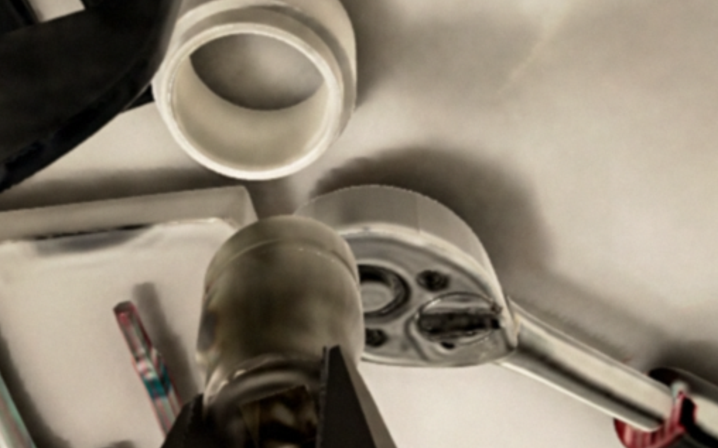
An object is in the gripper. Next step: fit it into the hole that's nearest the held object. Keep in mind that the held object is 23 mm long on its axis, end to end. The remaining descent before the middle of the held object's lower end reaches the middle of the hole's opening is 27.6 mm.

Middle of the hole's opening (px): (252, 105)
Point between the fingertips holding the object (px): (277, 377)
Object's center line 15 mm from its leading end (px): (285, 374)
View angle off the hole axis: 29°
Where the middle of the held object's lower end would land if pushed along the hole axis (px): (290, 158)
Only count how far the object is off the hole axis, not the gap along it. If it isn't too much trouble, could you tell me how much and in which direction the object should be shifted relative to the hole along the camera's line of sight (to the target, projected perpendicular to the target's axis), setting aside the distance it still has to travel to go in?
7.5 mm toward the camera
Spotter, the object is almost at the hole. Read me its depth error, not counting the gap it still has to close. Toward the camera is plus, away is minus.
-7.5 mm
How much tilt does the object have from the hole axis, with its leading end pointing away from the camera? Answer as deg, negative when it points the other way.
1
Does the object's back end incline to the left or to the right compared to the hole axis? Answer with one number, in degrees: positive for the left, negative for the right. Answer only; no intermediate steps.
-4
